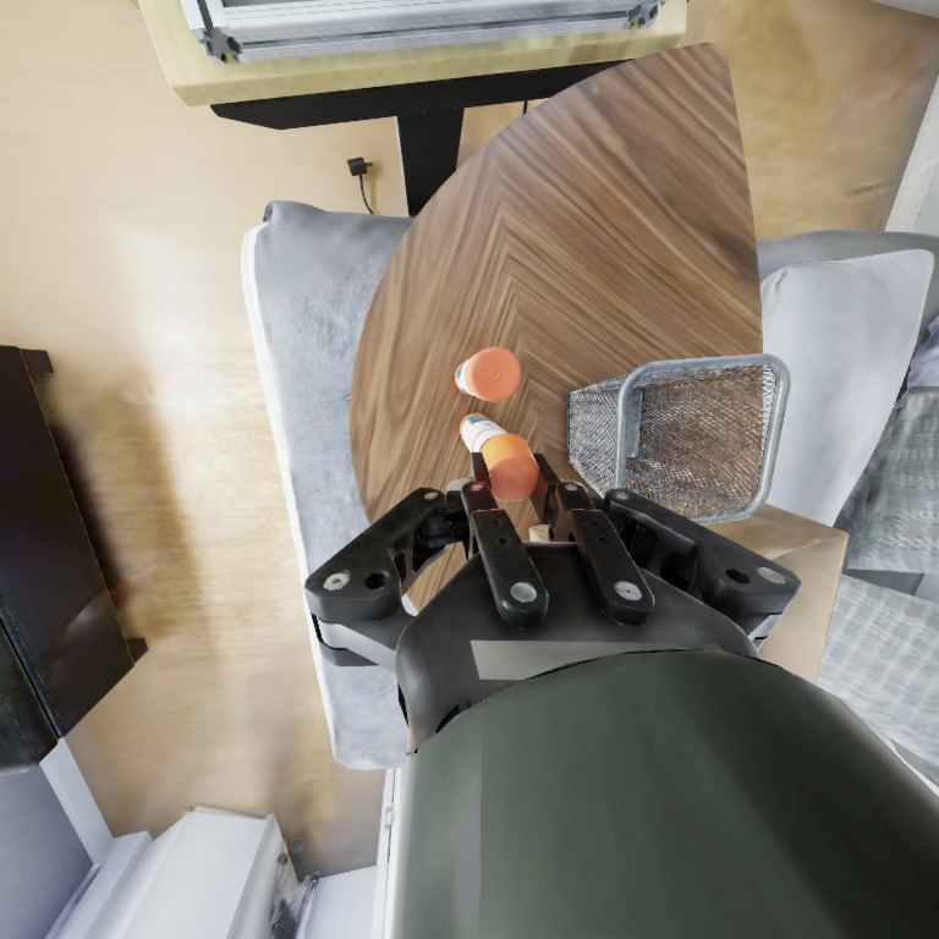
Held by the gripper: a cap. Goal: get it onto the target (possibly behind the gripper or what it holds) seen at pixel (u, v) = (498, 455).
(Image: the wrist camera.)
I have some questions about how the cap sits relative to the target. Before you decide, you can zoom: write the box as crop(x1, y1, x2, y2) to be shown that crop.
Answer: crop(440, 380, 570, 510)
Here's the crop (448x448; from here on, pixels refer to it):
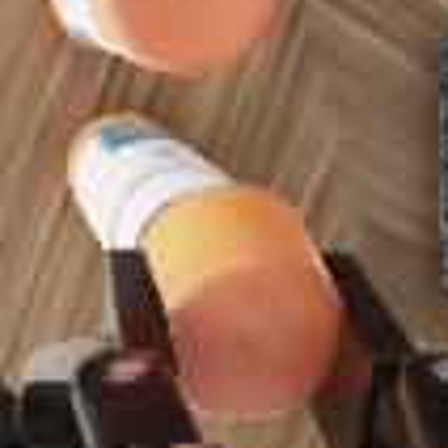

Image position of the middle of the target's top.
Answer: [202, 260]

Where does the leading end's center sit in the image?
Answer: [223, 263]

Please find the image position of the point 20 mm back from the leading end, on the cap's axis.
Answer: [245, 327]

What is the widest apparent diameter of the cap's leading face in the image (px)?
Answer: 175 px

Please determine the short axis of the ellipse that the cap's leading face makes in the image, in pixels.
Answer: 151 px

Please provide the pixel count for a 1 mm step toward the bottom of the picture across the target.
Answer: 5.9

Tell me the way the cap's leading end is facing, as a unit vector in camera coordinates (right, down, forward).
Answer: [-0.06, -0.49, 0.87]

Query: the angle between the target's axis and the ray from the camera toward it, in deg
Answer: 18 degrees

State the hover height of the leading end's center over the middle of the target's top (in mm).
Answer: 6 mm

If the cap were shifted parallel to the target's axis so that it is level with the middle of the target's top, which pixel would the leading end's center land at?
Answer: [215, 255]

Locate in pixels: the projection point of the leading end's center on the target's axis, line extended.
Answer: [210, 268]

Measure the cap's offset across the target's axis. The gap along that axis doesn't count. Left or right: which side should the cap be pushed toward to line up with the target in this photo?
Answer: left

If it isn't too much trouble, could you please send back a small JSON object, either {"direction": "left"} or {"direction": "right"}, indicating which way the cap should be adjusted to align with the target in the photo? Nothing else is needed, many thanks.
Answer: {"direction": "left"}

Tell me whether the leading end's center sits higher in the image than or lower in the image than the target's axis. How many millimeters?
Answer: higher, 1 mm

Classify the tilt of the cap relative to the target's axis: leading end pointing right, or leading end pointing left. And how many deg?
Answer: right, 3 degrees

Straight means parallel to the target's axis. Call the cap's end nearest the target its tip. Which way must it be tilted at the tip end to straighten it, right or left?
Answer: left

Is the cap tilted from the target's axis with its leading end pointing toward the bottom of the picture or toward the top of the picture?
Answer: up

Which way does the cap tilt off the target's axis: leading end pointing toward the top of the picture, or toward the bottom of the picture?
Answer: up
